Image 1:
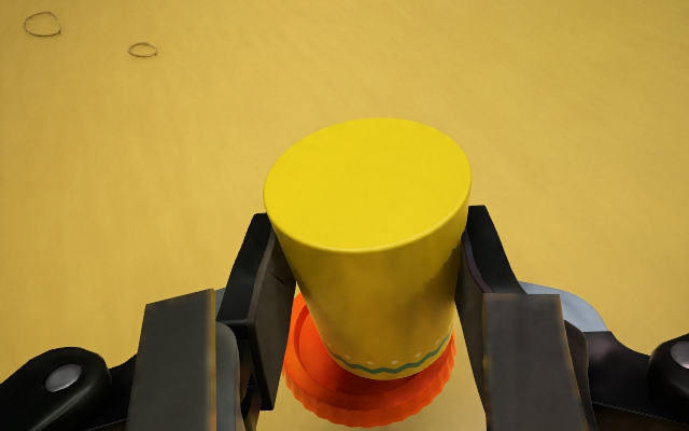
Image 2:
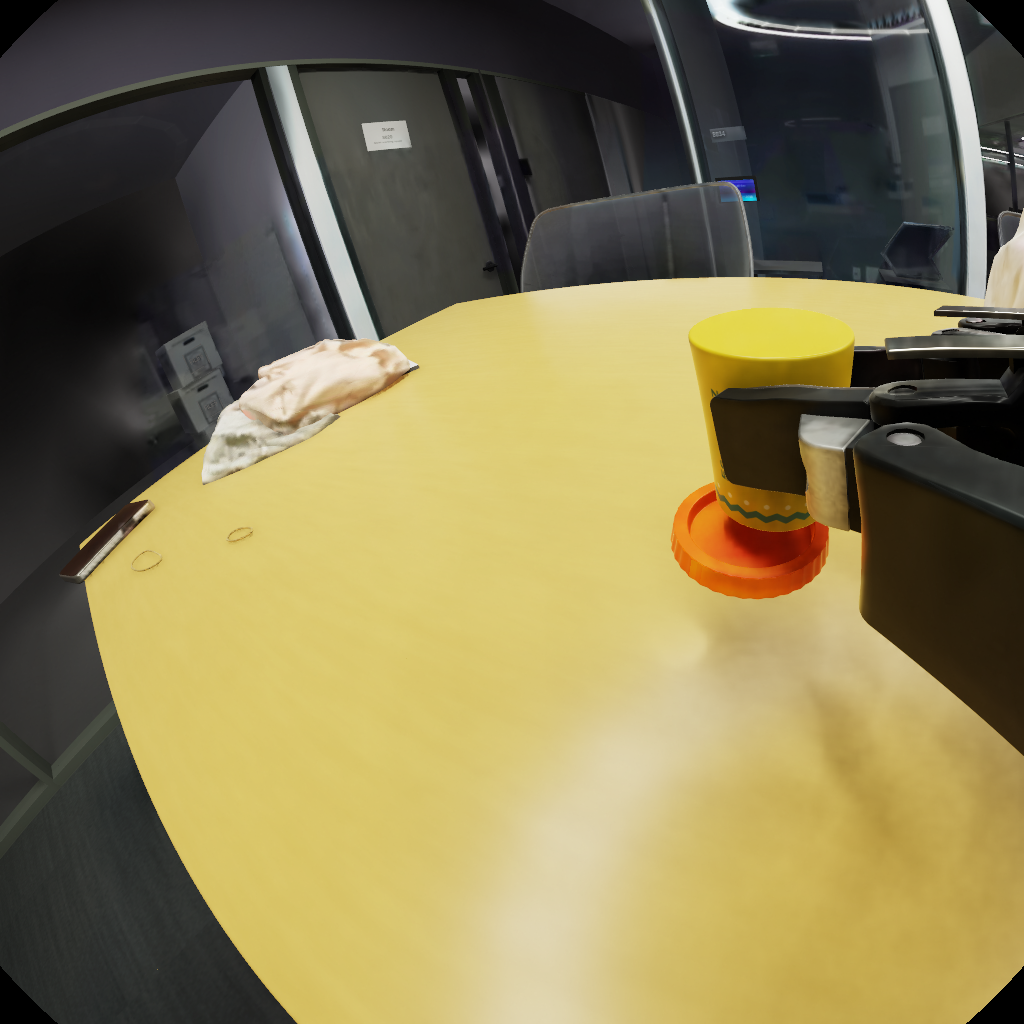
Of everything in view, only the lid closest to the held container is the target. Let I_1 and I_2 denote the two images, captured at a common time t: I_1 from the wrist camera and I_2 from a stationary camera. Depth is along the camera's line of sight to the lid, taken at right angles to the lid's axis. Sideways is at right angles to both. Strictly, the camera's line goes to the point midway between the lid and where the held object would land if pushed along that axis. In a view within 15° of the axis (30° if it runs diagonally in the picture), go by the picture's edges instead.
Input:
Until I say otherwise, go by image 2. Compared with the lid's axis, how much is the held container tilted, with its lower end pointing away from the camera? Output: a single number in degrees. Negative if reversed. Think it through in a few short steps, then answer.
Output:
If it were straight, the held container would be seen about 55° from end-on
It's seen about 54° from end-on
Its tail end leans 55 - 54 = 1° towards the camera, so its lower end points away from the camera
Answer: +1
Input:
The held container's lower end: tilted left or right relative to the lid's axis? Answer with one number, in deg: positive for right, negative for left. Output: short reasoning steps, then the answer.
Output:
Lower end at (772, 493)
30 mm back along its center line: (774, 399)
If it were straight, that would be at (776, 398)
The difference has a component of 2.5 px left
At about 3.72 px/mm, that's 2.5 / 3.72 = 0.7 mm
Its tail end leans asin(0.7 / 30) = 1° that way, so its lower end points right
Answer: +1
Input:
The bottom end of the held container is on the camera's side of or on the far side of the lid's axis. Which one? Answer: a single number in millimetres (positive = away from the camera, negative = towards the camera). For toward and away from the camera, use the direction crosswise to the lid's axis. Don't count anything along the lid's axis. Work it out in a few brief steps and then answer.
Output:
Image 2: lower end at (772, 493), lid at (751, 520)
Image 1: lower end at (385, 321), lid at (364, 329)
Let g be the gap along the axis, d the offset away from image 2's camera, and s the offset to the right in image 2
s ≈ 5.9 mm
In image 2 it looks 8.2 mm out along the axis: 0.79 g + 0.62 d - 0.02 s = 8.2
In image 1 it looks 5.8 mm across the axis (right is positive): 0.92 d + 0.4 s = 5.8
Solving: g = 7.6 mm, d = 3.7 mm
Answer: +3.7
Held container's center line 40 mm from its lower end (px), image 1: (369, 207)
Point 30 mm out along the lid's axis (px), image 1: (353, 255)
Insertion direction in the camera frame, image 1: [0.11, 0.72, 0.68]
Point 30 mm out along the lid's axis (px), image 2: (754, 430)
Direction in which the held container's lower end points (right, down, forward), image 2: [0.28, 0.79, 0.55]
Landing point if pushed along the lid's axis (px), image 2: (771, 514)
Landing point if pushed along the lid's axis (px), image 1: (387, 337)
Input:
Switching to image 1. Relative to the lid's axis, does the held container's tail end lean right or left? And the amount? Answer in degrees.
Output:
Left, 2°
